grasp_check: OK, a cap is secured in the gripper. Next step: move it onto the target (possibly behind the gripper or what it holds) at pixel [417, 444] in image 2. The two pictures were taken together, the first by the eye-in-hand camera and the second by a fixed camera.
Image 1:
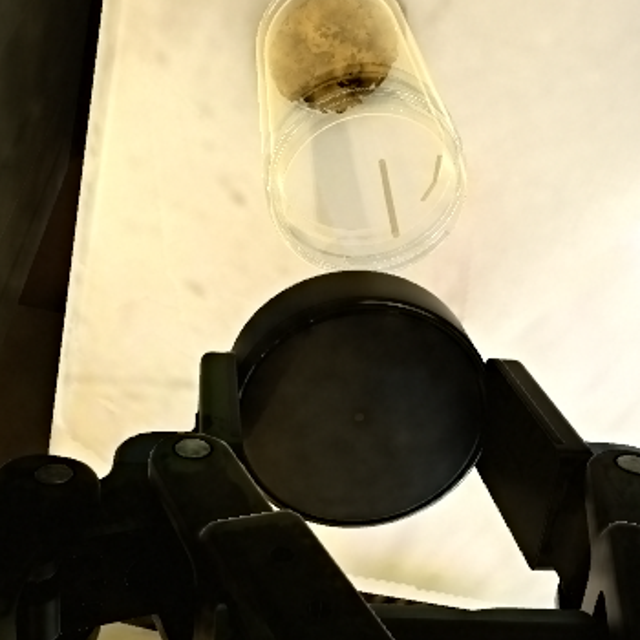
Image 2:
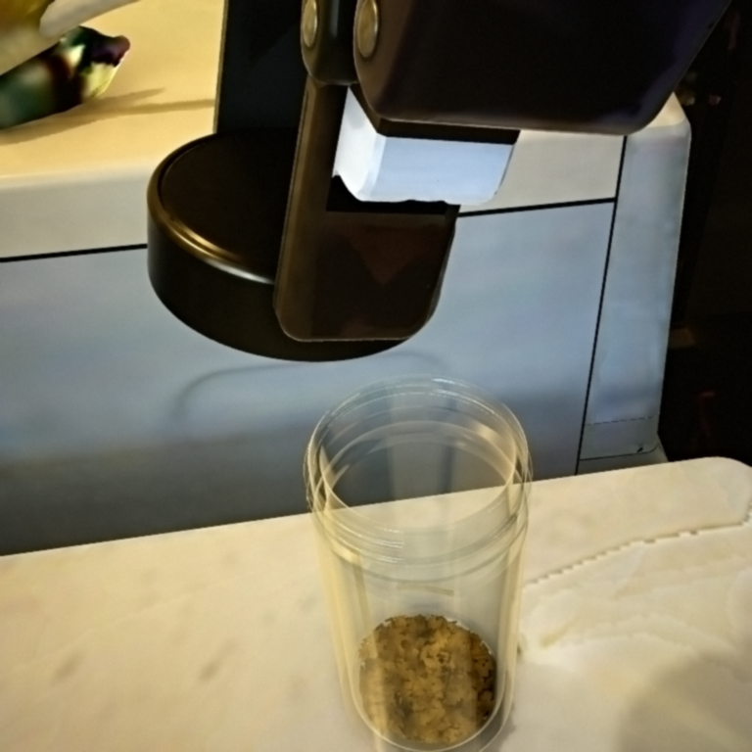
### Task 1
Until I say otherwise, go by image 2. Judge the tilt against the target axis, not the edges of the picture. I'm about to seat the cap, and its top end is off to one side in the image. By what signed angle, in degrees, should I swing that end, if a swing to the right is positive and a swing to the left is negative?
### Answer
-12°
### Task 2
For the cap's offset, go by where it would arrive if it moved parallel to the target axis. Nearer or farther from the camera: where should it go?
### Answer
nearer
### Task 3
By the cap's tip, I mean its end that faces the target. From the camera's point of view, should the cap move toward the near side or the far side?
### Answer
Toward the near side.
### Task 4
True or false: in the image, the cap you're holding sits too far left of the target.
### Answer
True
